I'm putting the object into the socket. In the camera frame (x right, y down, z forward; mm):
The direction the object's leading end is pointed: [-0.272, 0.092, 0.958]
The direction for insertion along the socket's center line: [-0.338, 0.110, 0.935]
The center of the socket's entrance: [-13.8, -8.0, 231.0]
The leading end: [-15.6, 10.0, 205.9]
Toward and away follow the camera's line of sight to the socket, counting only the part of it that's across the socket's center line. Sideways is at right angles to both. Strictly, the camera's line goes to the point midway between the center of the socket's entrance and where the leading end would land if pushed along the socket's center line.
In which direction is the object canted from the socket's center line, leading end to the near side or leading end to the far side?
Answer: far side

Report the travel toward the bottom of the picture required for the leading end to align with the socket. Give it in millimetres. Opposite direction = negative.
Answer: -16

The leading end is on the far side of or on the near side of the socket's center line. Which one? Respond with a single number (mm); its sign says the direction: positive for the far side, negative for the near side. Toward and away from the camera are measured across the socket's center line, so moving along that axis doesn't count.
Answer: -17
